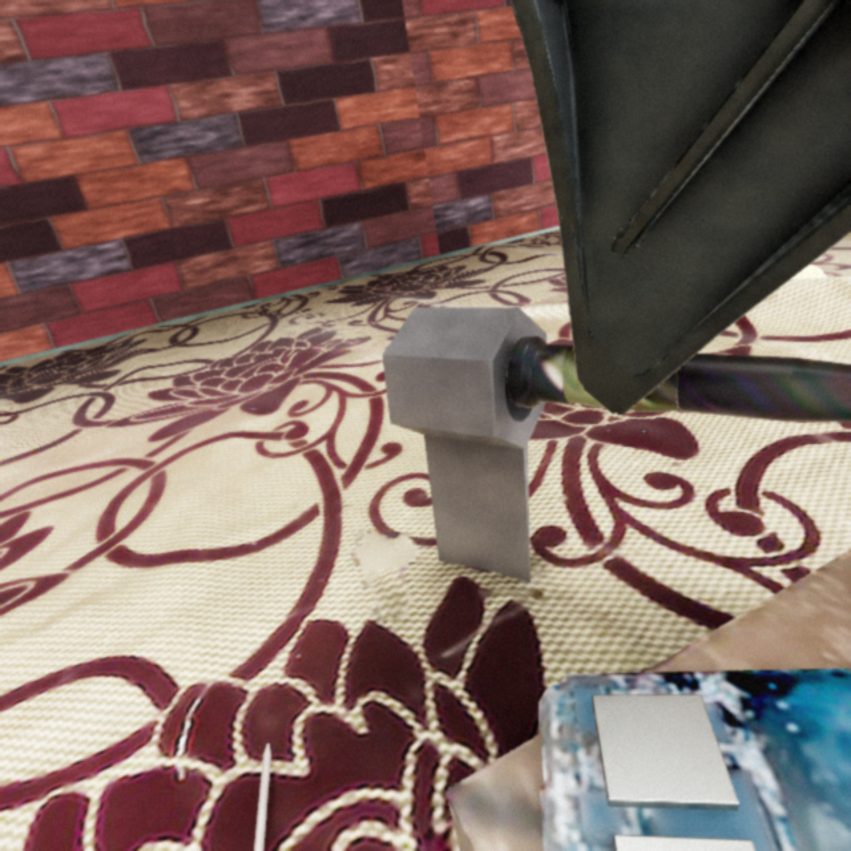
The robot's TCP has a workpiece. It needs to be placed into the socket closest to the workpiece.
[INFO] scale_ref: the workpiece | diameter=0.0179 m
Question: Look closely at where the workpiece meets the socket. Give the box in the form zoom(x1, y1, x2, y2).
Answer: zoom(340, 150, 770, 580)
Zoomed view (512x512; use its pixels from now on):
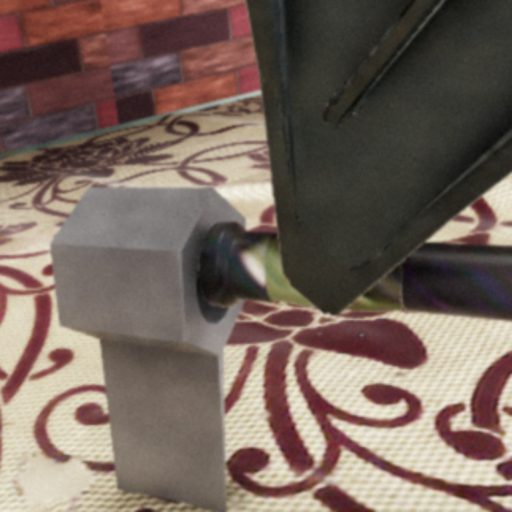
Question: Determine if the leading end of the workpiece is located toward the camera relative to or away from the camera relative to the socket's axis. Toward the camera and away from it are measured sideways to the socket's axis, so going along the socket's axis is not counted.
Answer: toward
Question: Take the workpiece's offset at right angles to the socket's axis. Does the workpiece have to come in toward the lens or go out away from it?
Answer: out
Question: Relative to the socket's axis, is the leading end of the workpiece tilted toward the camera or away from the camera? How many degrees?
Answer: 0°
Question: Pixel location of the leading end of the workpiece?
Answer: [215, 263]
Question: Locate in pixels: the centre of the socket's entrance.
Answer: [217, 276]
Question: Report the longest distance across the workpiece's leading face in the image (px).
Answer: 83
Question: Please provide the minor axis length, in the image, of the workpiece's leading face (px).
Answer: 34
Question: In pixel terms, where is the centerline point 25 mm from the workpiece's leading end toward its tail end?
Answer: [335, 271]
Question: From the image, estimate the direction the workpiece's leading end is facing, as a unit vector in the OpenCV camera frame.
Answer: [-0.83, -0.11, 0.54]
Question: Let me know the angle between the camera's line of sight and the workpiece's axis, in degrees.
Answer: 66
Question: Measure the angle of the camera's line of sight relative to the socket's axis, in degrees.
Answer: 66
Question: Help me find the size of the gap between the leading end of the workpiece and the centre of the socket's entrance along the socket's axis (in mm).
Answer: 2
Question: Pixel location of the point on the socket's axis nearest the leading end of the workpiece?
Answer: [227, 276]
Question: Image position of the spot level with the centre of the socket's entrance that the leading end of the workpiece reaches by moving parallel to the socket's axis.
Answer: [206, 263]
